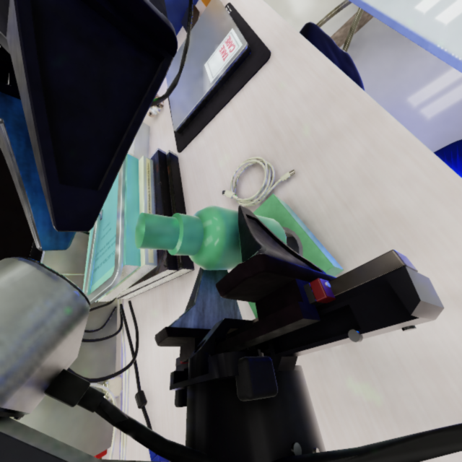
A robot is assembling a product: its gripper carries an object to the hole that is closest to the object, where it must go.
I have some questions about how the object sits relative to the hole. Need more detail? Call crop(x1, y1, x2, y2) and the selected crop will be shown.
crop(120, 80, 400, 360)
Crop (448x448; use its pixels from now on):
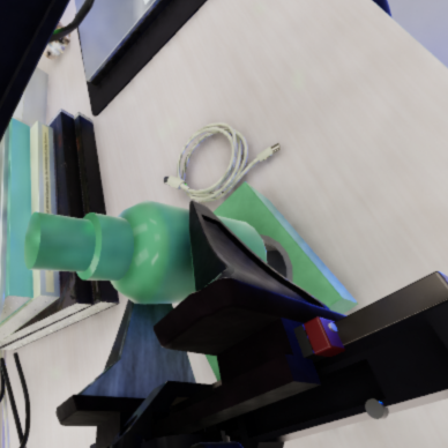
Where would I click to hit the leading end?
(234, 260)
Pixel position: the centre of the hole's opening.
(250, 275)
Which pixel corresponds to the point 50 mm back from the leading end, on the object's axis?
(166, 254)
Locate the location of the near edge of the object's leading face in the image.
(266, 272)
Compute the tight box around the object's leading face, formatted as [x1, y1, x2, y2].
[207, 222, 268, 300]
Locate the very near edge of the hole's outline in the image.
(285, 287)
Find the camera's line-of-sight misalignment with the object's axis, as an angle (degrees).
41°
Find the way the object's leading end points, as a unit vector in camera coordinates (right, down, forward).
[0.77, 0.11, 0.62]
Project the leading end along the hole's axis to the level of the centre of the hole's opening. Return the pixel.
(253, 267)
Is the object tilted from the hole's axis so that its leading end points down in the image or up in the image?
Up
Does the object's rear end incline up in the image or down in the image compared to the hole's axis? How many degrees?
Down, 9°
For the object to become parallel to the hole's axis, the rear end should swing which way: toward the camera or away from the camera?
Toward
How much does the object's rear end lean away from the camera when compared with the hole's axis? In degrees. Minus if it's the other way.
9
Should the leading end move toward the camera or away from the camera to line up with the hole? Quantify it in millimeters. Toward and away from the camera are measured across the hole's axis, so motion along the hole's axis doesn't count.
Away, 0.8 mm
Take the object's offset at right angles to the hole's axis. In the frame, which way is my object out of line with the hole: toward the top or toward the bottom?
top
